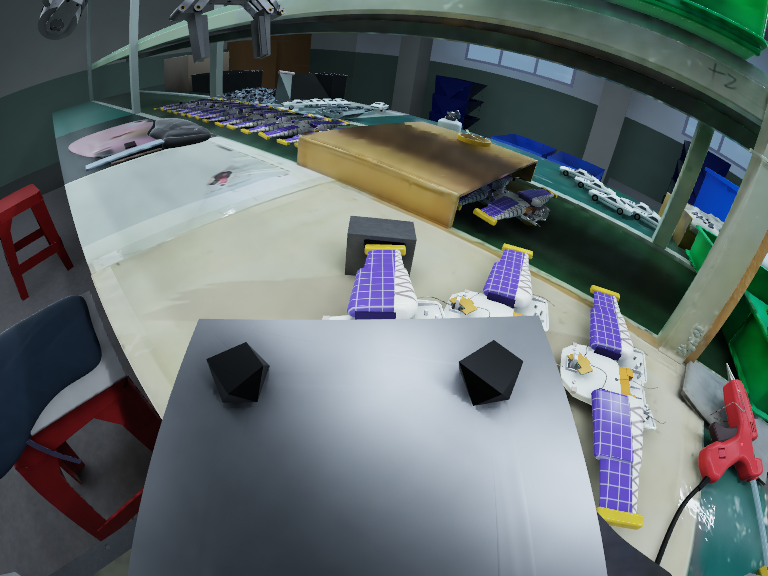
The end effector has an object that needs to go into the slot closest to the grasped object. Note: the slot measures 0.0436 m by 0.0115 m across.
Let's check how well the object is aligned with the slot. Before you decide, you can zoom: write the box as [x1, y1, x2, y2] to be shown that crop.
[310, 190, 460, 340]
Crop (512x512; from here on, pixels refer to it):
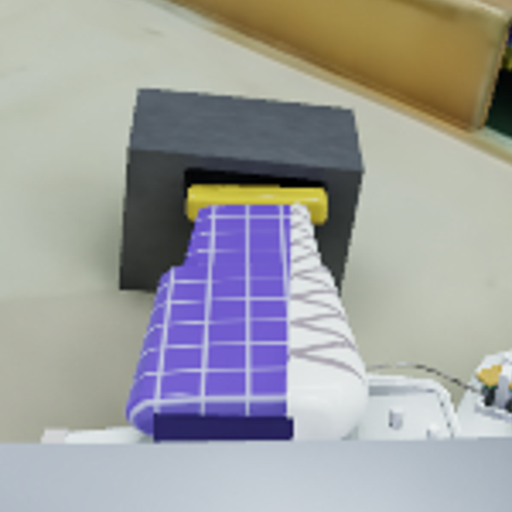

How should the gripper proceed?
Tilt the object's back end 7° to the far side, pivoting on its leading end. Turn it 5° clockwise, as seen from its back end. Then guide it straight in.

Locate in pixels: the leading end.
[256, 197]

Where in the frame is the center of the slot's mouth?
[254, 190]

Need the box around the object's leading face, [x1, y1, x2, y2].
[188, 183, 325, 211]

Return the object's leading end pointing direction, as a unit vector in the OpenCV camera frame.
[0.00, -0.50, 0.86]

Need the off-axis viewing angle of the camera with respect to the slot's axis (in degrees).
31

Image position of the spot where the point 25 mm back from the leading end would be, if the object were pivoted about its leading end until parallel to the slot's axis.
[257, 243]

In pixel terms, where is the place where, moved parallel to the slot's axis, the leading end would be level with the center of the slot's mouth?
[256, 192]
